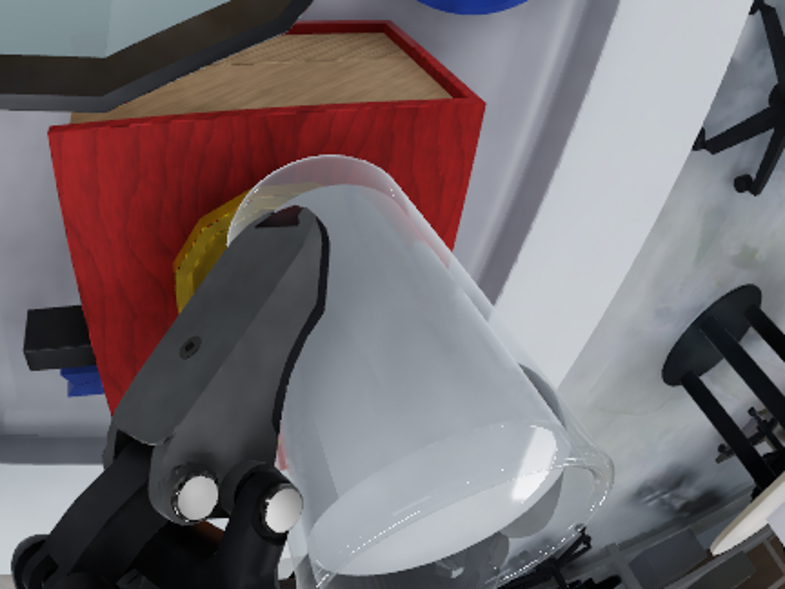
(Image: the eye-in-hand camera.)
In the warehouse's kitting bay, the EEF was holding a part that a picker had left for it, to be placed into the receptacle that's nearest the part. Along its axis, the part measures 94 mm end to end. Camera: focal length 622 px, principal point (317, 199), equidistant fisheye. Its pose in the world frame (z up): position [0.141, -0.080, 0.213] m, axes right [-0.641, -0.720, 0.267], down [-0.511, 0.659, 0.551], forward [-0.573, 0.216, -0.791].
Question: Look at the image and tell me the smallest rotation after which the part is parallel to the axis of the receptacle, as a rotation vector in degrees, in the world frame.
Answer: [-1, -1, 0]
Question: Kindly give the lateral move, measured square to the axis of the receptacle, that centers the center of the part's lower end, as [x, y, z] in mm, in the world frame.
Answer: [-10.6, 20.6, 0.0]
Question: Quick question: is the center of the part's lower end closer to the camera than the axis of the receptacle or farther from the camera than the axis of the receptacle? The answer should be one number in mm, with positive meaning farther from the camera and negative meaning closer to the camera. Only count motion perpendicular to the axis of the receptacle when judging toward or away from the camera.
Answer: -18.6
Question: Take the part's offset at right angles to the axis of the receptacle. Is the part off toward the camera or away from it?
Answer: toward
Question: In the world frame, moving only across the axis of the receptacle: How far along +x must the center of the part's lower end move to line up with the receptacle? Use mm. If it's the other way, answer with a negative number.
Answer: -10.6
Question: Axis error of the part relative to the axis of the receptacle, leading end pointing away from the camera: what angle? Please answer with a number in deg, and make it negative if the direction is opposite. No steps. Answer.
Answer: 1
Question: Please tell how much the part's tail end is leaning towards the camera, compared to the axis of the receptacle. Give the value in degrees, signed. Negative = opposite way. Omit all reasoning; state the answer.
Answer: 1
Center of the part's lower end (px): (317, 232)
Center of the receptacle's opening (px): (283, 284)
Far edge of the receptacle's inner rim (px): (308, 341)
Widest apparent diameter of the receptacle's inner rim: 188 px
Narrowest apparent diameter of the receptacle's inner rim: 136 px
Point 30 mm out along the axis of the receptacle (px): (310, 360)
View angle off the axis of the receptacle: 44°
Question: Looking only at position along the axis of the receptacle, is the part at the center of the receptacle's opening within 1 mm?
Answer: No
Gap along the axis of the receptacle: 5.8 mm
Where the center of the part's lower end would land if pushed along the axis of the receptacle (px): (311, 219)
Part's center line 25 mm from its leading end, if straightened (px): (345, 295)
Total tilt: 1°
